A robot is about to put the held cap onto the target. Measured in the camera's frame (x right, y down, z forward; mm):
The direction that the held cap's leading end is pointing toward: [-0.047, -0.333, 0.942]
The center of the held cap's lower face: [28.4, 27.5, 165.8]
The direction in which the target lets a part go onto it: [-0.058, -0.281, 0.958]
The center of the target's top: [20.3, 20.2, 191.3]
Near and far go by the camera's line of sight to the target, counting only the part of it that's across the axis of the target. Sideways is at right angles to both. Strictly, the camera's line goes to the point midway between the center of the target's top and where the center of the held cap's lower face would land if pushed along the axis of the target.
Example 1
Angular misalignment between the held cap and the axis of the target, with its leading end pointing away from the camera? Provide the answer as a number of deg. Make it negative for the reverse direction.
-3

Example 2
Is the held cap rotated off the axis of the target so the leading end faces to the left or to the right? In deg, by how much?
2 degrees right

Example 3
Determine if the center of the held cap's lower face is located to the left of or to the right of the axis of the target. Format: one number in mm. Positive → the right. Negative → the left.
6.0
